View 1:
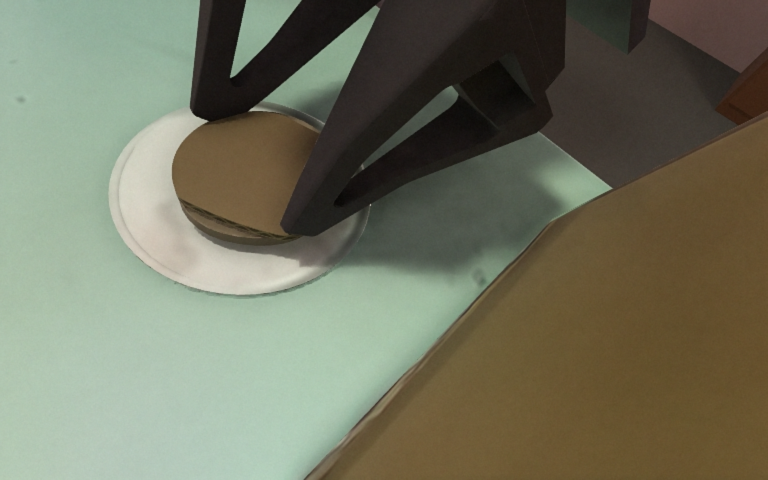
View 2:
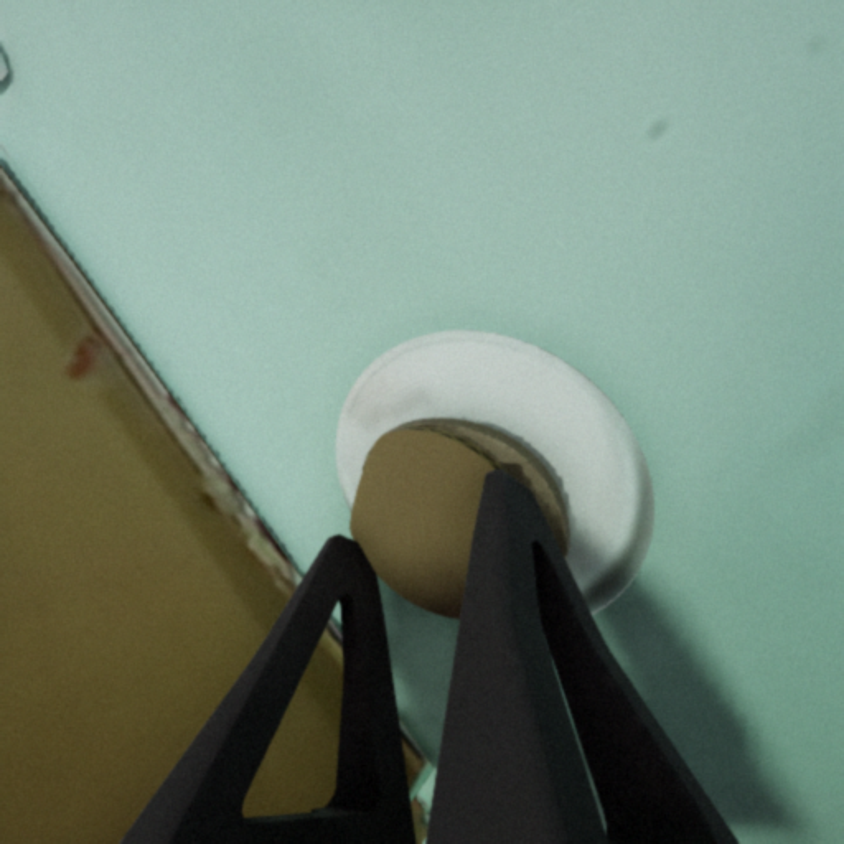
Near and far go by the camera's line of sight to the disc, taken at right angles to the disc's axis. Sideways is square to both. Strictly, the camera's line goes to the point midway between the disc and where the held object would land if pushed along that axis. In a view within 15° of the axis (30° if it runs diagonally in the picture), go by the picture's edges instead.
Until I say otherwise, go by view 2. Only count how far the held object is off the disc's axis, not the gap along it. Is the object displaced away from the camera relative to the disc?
Yes

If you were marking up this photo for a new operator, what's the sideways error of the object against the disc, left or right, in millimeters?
Left, 3.2 mm

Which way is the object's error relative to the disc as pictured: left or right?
Left

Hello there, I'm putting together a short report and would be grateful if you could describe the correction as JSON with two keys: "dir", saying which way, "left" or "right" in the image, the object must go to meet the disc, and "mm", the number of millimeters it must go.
{"dir": "right", "mm": 3.2}
